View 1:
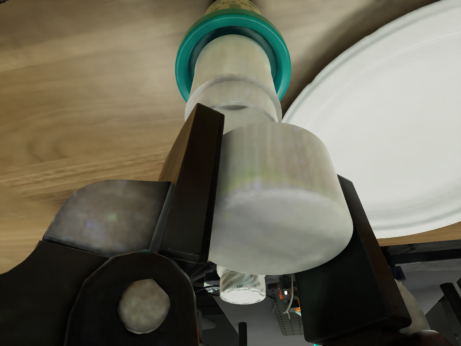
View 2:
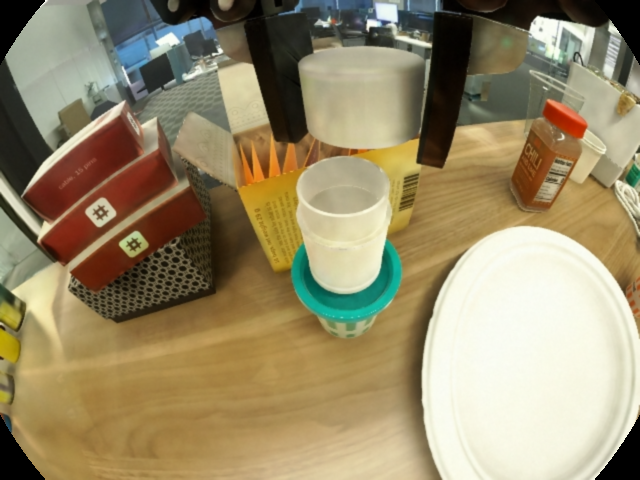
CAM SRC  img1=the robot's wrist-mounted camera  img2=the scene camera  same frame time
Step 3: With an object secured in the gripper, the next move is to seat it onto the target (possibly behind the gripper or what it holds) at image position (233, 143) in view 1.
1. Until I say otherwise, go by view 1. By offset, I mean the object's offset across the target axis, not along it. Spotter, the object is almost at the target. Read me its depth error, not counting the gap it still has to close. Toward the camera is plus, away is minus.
+4.0 mm
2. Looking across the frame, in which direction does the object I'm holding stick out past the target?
To the right.
